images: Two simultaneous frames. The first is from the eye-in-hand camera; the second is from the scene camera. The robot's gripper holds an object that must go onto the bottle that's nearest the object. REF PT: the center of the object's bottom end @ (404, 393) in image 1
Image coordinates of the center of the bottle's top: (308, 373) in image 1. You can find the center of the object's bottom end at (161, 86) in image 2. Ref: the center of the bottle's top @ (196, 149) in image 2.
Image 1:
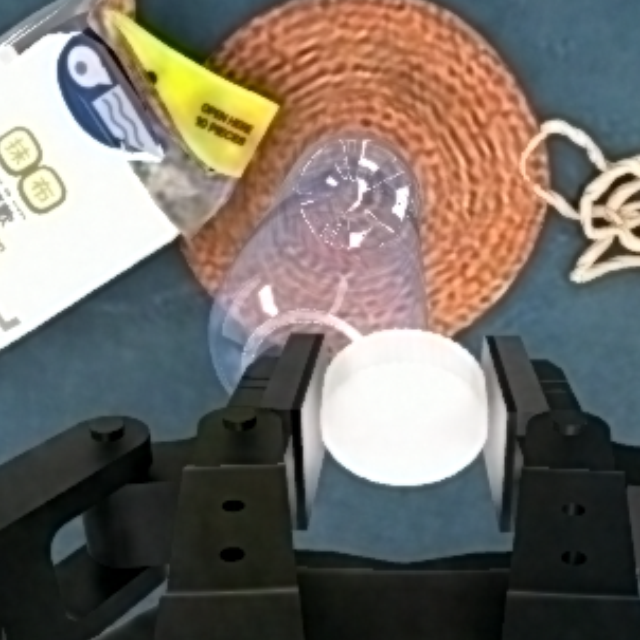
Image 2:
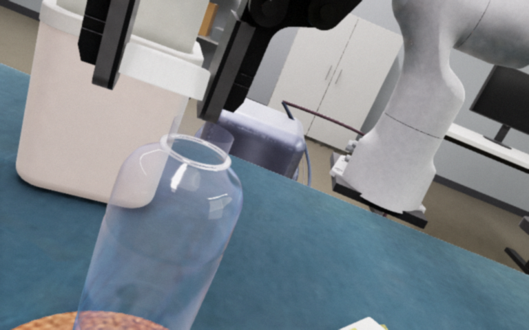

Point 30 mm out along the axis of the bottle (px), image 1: (292, 445)
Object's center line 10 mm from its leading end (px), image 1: (404, 428)
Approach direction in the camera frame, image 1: [-0.05, -0.25, 0.97]
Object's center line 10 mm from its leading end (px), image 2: (169, 60)
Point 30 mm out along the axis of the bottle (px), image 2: (221, 81)
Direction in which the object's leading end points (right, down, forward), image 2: [-0.33, 0.94, 0.12]
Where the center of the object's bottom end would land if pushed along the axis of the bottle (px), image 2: (143, 141)
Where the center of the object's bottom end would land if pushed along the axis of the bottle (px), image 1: (404, 343)

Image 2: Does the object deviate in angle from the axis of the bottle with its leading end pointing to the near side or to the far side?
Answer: Near side

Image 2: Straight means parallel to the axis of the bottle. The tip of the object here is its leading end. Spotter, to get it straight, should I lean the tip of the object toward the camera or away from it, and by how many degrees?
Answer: Away from the camera, 12°

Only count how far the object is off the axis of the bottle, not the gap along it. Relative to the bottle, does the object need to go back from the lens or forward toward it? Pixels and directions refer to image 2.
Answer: Back from the lens, 9.9 mm.

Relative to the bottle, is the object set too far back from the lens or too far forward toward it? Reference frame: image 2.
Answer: Too far forward toward the lens, 9.9 mm.
